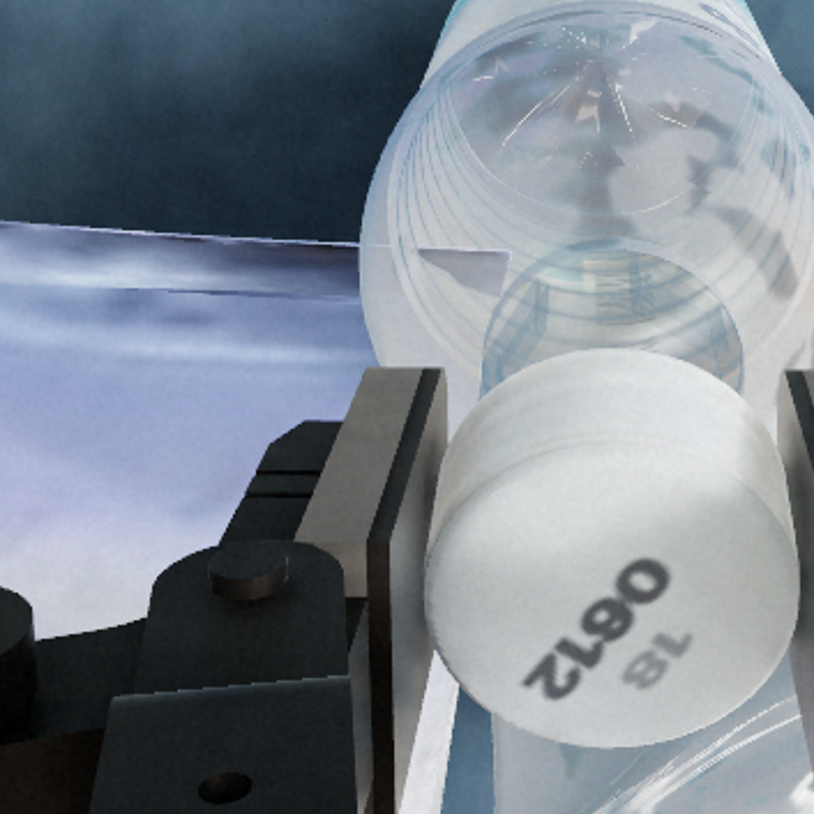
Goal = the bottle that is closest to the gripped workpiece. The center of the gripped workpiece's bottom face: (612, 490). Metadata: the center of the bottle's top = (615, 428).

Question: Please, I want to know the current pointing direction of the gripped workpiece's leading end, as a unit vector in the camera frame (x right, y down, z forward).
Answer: [-0.02, -0.40, 0.92]

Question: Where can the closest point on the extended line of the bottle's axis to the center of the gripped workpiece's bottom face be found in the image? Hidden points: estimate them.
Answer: (616, 455)

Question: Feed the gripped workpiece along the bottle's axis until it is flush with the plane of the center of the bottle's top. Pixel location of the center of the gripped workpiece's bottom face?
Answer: (610, 462)

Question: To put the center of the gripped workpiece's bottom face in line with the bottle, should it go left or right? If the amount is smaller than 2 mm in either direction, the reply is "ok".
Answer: ok

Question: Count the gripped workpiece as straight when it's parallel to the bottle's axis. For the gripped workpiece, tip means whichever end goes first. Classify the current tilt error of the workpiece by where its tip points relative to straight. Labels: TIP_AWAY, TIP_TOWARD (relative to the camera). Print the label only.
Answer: TIP_TOWARD

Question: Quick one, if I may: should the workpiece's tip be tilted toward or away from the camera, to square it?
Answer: Away

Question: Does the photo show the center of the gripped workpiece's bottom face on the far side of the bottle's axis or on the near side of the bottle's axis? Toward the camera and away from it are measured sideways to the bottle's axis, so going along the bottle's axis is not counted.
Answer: far side

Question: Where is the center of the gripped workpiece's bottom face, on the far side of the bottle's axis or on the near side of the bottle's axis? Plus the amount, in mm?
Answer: 3.4 mm to the far side

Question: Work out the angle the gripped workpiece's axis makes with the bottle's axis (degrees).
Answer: 9
